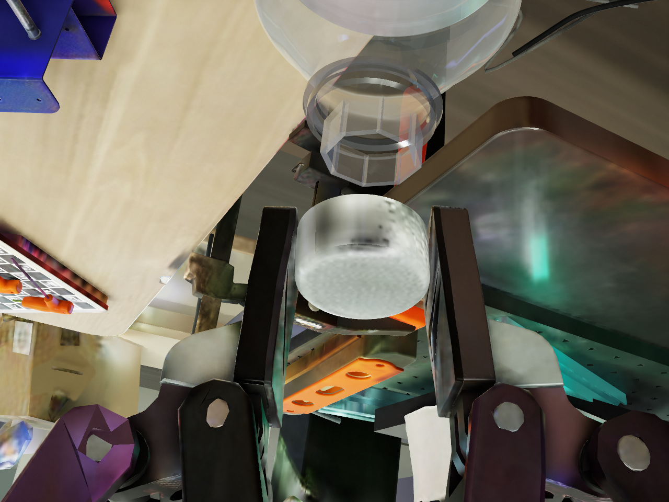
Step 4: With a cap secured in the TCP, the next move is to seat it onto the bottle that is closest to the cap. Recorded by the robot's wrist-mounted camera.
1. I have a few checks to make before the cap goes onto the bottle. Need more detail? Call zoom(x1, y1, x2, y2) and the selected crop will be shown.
zoom(240, 70, 490, 320)
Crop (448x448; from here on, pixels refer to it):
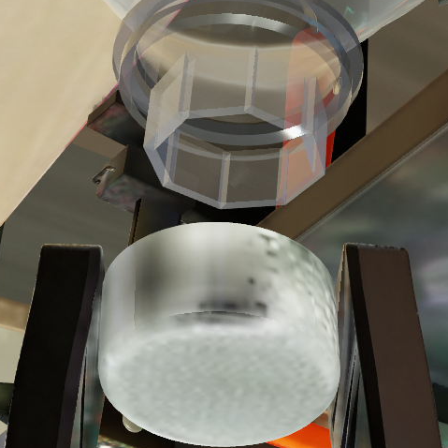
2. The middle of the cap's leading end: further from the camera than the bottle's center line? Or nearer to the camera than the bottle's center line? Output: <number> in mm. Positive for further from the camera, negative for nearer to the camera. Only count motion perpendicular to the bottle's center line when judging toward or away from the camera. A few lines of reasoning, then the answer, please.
Leading end at (218, 299), bottle at (234, 160)
Gap along the axis ≈ 18.4 mm
Pushed straight on, it lands at (231, 161)
Its miss has a component of 0.6 px further from the camera
Scale that way ≈ 4.94 px/mm
Offset = 0.6 / 4.94 = 0.1 mm
Final answer: 0.1
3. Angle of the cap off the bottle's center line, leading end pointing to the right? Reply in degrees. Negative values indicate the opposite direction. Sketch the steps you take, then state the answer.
Leading end at (218, 299)
10 mm back along its center line: (217, 376)
If it were straight, that would be at (210, 382)
The difference has a component of 6.1 px to the right
At about 9.47 px/mm, that's 6.1 / 9.47 = 0.6 mm
Its rear end leans asin(0.6 / 10) = 3° that way, so its leading end points to the left
Final answer: -3
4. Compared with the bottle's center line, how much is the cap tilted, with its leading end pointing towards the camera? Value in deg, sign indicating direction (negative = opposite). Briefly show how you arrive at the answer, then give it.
If it were straight, the cap would be seen about 62° from end-on
It's seen about 54° from end-on
Its rear end leans 62 - 54 = 8° nearer to the camera, so its leading end points further from the camera
Final answer: -8
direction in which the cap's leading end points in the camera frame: [0.03, -0.82, 0.58]
